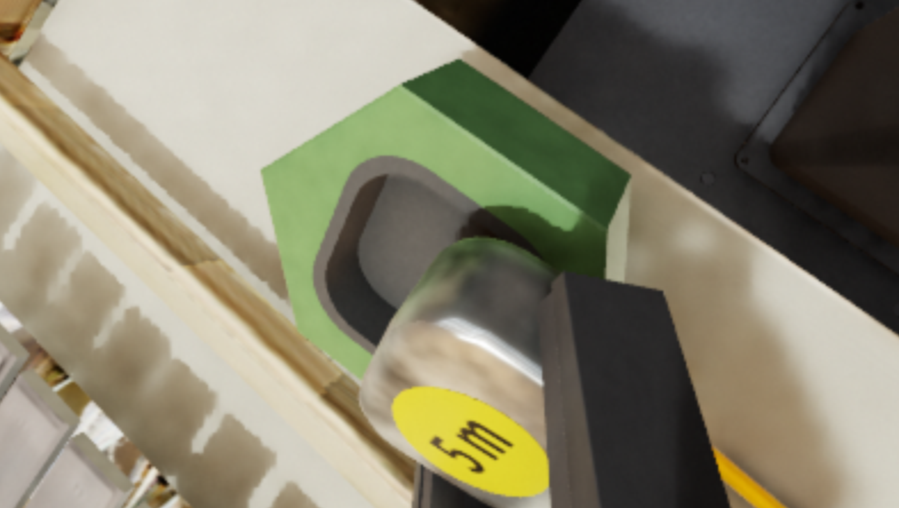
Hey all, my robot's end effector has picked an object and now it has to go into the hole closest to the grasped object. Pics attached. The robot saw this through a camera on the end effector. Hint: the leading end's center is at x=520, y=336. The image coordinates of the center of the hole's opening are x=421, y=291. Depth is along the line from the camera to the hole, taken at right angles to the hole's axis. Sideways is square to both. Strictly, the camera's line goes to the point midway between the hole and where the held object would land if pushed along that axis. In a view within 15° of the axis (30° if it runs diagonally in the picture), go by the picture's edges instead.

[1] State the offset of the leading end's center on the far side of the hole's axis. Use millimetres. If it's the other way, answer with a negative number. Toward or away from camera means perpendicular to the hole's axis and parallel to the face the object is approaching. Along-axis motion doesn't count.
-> -18.9
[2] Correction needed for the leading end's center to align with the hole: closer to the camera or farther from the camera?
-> farther
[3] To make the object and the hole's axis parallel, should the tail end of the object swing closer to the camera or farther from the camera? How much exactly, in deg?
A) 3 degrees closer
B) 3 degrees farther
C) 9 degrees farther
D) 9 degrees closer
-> D
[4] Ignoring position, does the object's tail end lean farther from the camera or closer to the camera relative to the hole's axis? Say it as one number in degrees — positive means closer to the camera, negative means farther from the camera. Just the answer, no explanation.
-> -9
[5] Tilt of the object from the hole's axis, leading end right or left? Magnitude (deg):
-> 6 degrees left
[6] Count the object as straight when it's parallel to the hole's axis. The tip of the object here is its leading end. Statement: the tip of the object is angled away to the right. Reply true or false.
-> false
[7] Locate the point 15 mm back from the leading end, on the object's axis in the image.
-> x=497, y=388
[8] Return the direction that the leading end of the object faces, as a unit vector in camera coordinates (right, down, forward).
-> [0.33, -0.52, 0.79]
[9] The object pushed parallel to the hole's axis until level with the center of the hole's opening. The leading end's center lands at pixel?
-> x=532, y=313
